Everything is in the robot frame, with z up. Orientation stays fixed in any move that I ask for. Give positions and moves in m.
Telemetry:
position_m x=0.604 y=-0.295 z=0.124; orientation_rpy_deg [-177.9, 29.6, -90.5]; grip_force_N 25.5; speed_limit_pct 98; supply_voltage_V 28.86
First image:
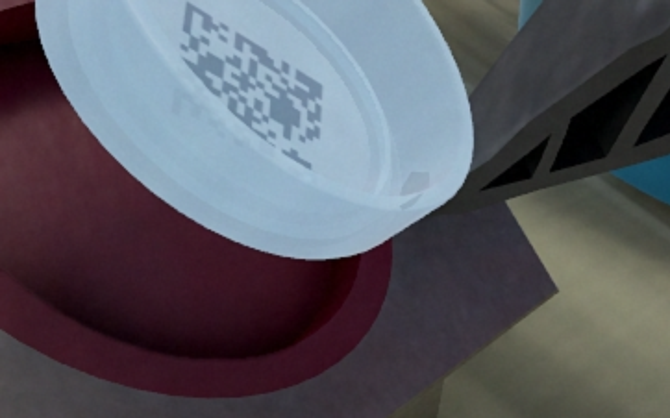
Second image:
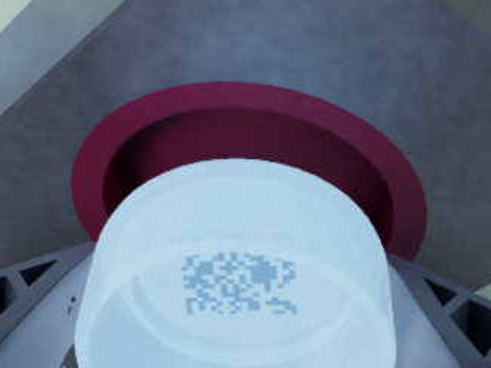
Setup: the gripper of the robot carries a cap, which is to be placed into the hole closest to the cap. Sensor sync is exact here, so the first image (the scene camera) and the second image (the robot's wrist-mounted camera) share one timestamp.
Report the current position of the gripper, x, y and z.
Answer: x=0.604 y=-0.295 z=0.124

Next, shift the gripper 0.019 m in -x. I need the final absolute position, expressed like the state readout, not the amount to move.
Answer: x=0.585 y=-0.295 z=0.124
